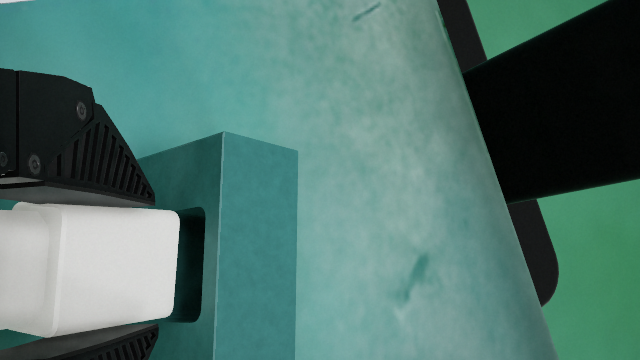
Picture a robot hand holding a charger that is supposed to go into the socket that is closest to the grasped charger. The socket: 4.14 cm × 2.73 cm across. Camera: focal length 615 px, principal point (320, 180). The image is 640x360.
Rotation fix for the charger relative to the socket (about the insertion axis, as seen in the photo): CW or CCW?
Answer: CCW

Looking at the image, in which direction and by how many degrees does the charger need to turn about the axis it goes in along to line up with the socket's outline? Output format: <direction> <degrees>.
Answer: counterclockwise 7.9

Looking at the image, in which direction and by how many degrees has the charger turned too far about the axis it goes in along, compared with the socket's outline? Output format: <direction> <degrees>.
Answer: clockwise 7.9

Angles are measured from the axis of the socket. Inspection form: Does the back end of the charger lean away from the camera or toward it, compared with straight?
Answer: The back end leans 17.4° toward the camera.

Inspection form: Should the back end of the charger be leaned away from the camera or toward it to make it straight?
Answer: The back end should be leaned 17.4° away from the camera.

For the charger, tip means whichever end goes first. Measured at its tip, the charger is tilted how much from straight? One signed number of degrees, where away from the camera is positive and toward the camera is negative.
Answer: +17.4°

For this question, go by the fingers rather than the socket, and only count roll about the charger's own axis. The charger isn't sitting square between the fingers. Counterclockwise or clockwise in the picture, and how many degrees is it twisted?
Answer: Clockwise, 7.8°

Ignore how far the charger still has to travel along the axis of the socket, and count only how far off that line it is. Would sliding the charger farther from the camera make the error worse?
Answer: Yes

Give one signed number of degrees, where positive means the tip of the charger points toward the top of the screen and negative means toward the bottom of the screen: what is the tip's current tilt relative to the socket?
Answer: 5.0
